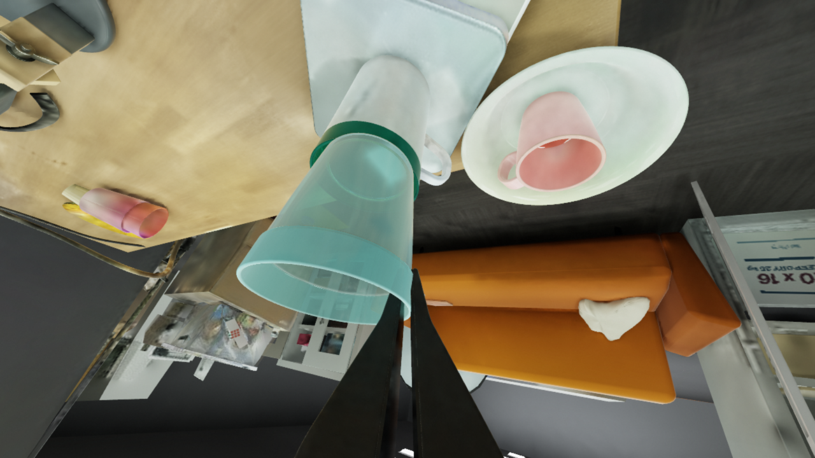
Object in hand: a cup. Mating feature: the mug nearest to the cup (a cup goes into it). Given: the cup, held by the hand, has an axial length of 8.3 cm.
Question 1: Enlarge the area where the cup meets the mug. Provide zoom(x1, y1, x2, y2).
zoom(200, 40, 530, 370)
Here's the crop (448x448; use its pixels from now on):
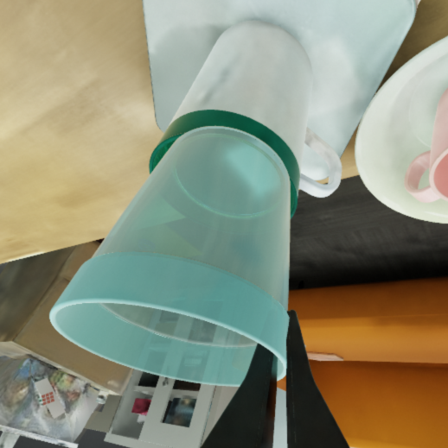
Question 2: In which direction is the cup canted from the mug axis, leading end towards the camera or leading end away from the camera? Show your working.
If it were straight, the cup would be seen about 51° from end-on
It's seen about 46° from end-on
Its rear end leans 51 - 46 = 5° towards the camera, so its leading end points away from the camera
=> away
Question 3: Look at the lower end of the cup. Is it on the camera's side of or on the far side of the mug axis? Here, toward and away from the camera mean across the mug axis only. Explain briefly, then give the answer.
Leading end at (230,176), mug at (223,193)
Gap along the axis ≈ 3.2 mm
Pushed straight in, it lands at (232,171)
Its miss has a component of 23.4 px towards the camera
Scale that way ≈ 1.3 px/mm
Offset = 23.4 / 1.3 = 18.0 mm
=> camera's side
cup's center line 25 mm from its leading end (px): (216,218)
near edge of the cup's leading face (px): (245,130)
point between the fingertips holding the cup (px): (283,321)
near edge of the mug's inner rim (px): (239,144)
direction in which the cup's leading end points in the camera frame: [0.14, -0.82, 0.55]
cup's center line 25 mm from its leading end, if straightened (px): (216,220)
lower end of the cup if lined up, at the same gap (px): (222,198)
